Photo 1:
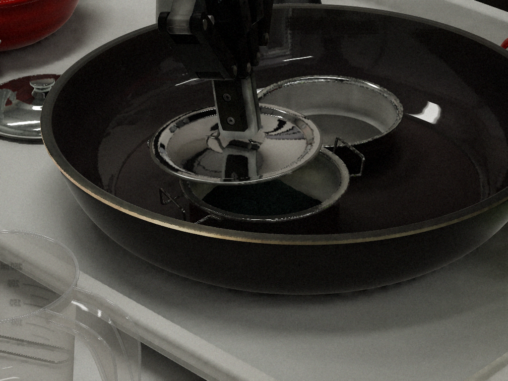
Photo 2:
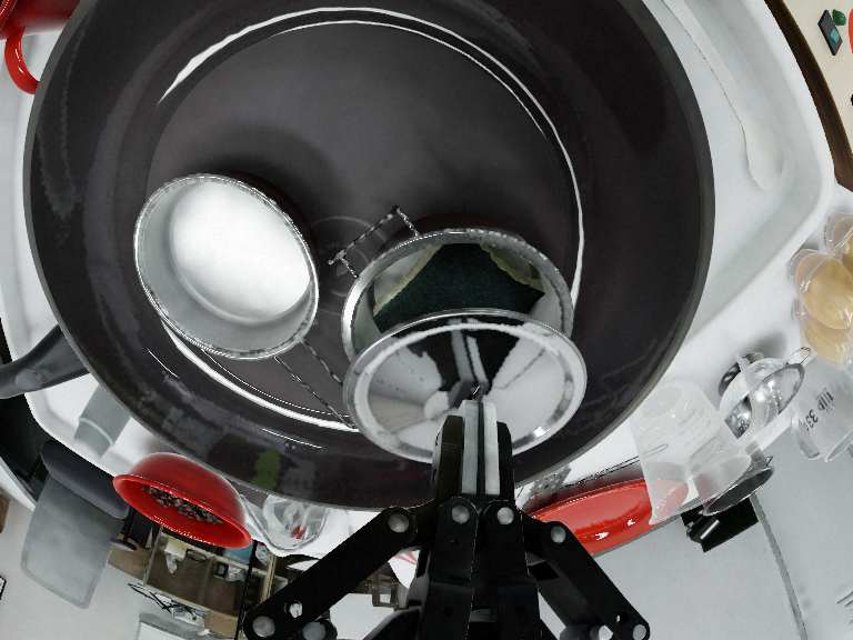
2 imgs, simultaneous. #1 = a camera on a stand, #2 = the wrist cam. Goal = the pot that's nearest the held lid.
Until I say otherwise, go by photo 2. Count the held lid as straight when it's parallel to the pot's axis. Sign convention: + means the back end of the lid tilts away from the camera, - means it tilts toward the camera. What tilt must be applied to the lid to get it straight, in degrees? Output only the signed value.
-2

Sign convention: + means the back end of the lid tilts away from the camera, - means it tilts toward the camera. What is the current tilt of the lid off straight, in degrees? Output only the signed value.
+2

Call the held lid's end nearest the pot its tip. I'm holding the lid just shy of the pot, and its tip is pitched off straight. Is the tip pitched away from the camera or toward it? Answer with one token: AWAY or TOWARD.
TOWARD

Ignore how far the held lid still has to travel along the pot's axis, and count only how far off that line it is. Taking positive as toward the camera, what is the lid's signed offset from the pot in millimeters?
-16.0 mm

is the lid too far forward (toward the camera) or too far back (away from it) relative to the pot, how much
too far back, 16.0 mm

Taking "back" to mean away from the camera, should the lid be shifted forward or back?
forward
